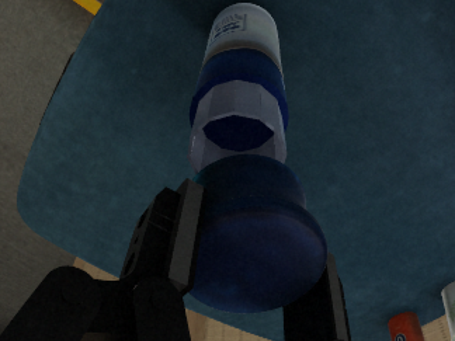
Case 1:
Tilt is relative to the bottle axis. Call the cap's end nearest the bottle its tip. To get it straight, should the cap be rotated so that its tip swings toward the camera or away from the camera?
Toward the camera
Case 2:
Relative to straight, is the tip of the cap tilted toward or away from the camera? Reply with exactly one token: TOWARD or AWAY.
AWAY
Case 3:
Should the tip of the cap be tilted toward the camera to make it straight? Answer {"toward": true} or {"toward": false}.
{"toward": true}
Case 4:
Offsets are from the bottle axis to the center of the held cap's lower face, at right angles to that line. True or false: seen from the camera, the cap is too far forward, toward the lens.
False
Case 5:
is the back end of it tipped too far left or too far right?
right
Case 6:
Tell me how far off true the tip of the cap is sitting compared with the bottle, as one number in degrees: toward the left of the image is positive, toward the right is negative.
5°
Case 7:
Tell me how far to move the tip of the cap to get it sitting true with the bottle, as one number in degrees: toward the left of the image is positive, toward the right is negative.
-5°
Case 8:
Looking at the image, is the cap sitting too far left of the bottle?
No
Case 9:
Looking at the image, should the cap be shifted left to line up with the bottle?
Yes
